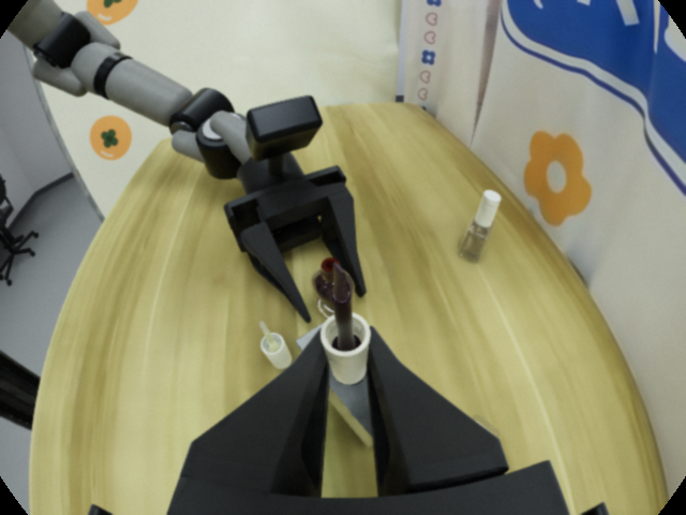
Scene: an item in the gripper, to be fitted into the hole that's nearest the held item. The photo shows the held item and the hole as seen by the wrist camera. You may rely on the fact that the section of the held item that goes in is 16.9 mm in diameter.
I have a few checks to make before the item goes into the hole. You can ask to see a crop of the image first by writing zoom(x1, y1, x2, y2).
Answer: zoom(300, 310, 410, 420)
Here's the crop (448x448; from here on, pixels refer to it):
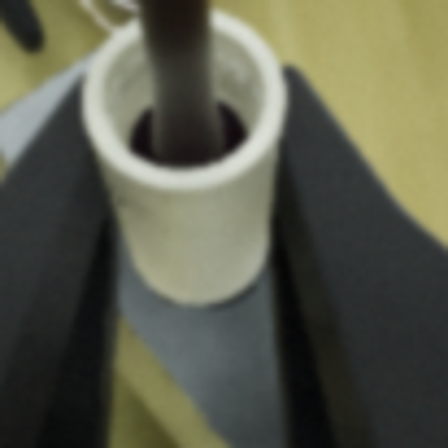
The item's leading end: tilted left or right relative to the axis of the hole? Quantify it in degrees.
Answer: right, 1°
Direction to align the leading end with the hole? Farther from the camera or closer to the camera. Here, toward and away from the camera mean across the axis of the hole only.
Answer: farther
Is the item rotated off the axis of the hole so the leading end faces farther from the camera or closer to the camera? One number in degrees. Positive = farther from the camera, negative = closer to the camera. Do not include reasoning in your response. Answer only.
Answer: 1
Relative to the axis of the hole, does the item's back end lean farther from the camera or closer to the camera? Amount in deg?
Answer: closer, 1°
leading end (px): x=198, y=240
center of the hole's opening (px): x=203, y=241
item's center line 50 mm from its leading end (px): x=178, y=43
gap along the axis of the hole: 6.0 mm
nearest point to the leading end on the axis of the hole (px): x=202, y=224
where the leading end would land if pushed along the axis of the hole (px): x=199, y=256
